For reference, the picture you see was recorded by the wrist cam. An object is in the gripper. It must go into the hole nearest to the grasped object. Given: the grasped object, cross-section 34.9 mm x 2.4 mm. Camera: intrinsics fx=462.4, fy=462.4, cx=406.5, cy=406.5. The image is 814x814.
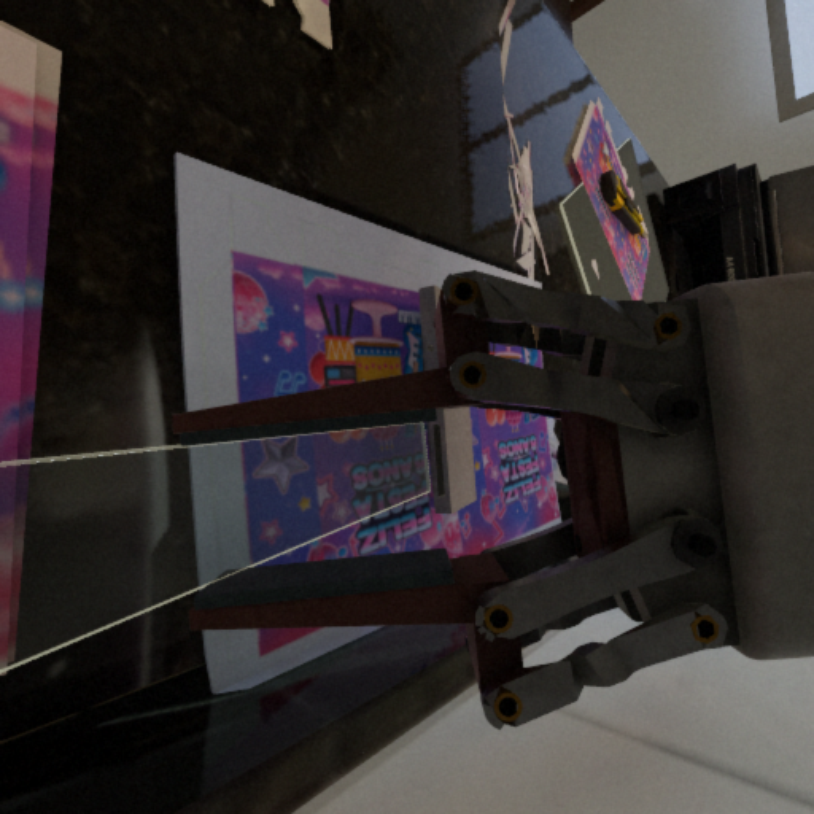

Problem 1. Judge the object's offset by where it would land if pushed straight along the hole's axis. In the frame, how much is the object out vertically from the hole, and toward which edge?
3.6 mm, toward the top edge

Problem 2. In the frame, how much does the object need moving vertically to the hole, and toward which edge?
3.6 mm, toward the bottom edge

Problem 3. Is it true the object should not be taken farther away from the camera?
Yes

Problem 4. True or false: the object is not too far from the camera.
False
